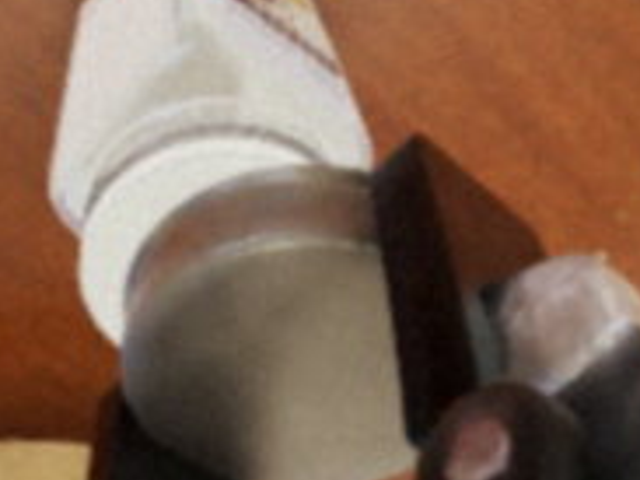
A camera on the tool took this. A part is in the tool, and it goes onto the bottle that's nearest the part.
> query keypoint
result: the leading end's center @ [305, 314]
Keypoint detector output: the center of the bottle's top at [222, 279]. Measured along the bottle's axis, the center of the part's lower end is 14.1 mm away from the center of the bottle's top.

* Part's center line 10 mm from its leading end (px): [307, 374]
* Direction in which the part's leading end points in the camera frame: [0.03, -0.55, 0.84]
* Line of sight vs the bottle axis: 39.9°
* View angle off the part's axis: 42.8°
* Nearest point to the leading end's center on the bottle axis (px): [231, 351]
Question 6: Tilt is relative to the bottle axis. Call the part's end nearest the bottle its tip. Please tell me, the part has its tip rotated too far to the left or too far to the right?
Too far to the right.
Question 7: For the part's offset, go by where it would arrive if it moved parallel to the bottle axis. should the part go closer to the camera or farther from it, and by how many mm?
farther from the camera, 4.0 mm
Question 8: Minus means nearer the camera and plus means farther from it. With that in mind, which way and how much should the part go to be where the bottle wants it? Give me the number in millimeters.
+4.0 mm
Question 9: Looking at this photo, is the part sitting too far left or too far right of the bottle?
It's sitting too far right.
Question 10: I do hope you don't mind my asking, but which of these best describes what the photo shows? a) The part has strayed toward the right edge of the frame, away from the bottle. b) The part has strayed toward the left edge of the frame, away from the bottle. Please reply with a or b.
a
